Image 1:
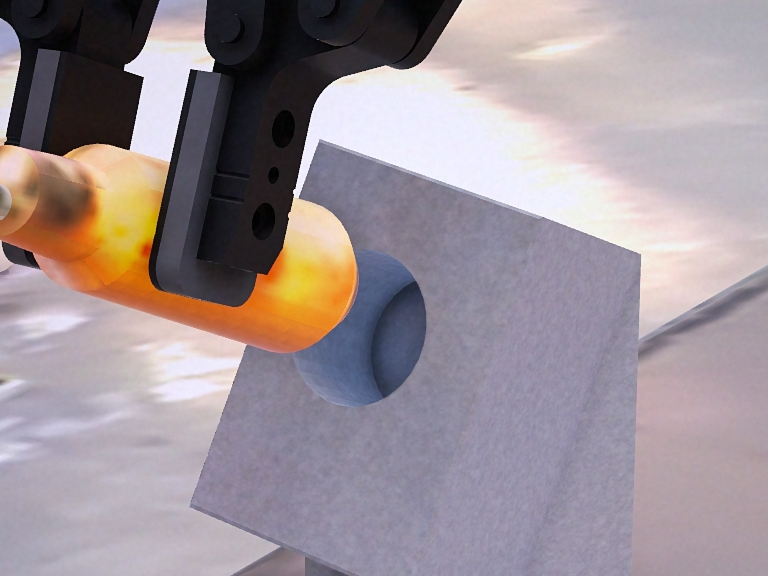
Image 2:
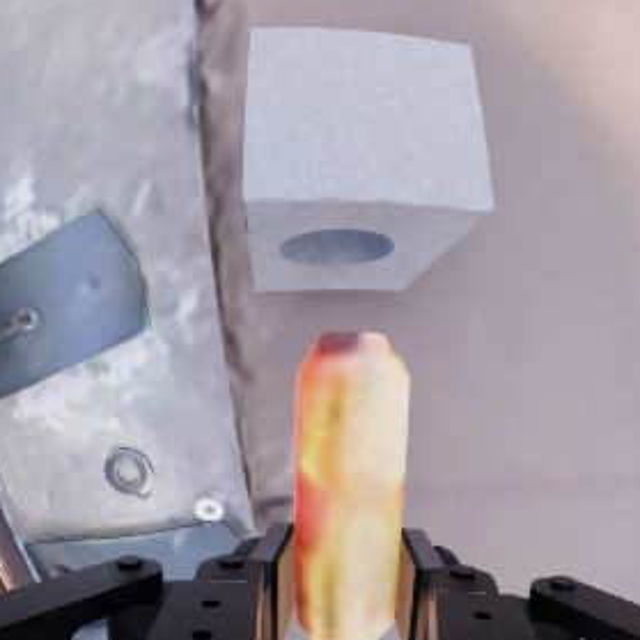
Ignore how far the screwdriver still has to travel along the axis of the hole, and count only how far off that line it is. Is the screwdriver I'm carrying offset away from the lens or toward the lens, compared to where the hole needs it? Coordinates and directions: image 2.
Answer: It's offset toward the lens.
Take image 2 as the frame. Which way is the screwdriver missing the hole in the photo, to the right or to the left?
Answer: It's missing it to the right.
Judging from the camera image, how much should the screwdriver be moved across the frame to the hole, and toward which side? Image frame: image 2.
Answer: 3.7 mm toward the left
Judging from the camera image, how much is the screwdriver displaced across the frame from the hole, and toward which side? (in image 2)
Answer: 3.7 mm toward the right
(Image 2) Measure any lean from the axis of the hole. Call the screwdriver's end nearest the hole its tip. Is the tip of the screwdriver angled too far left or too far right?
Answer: Too far right
